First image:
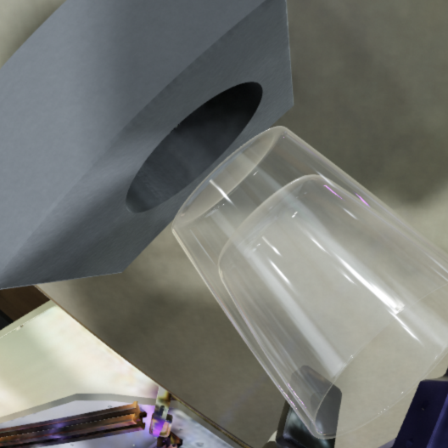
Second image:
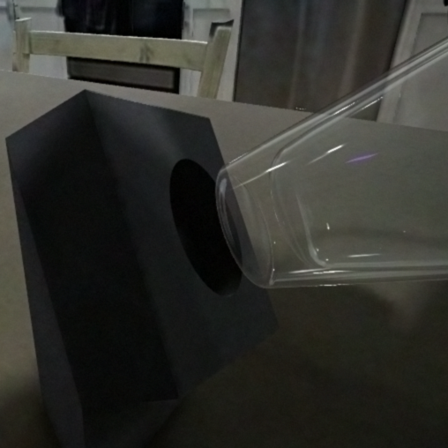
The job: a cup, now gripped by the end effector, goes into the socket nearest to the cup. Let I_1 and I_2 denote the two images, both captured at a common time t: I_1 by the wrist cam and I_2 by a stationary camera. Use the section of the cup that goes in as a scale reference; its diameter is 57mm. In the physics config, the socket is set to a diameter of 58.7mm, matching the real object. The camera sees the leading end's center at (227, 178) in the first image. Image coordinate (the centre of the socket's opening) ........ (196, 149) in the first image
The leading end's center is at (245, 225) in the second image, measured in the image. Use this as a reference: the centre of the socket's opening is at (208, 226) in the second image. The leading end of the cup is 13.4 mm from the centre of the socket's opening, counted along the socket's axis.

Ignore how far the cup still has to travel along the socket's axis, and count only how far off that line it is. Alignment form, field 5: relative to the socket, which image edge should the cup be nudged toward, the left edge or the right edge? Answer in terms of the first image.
Left edge

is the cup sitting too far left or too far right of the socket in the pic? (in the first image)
too far right

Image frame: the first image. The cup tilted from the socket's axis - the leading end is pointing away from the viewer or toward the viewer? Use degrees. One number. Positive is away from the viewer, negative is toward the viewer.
-1

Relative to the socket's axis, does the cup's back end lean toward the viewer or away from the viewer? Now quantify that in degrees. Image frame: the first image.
1° away

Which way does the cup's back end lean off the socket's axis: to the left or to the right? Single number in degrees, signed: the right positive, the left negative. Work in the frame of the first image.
0

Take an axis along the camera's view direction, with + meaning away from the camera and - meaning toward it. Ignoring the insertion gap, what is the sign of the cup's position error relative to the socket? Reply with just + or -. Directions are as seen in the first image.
+

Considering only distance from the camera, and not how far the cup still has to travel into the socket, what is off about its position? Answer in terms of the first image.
It is too far from the camera
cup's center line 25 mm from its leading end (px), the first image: (278, 233)
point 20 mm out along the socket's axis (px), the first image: (236, 193)
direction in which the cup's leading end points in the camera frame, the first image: [-0.68, -0.73, -0.07]
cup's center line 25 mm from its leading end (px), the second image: (315, 205)
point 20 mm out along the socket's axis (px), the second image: (258, 210)
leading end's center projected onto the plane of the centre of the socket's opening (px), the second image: (212, 235)
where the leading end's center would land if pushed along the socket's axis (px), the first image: (200, 149)

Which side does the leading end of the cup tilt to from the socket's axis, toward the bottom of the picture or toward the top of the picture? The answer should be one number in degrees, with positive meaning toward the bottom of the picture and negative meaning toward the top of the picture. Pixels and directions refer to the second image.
-1

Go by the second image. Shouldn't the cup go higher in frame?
Yes

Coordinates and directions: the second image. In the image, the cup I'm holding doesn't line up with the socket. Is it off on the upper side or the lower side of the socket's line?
lower
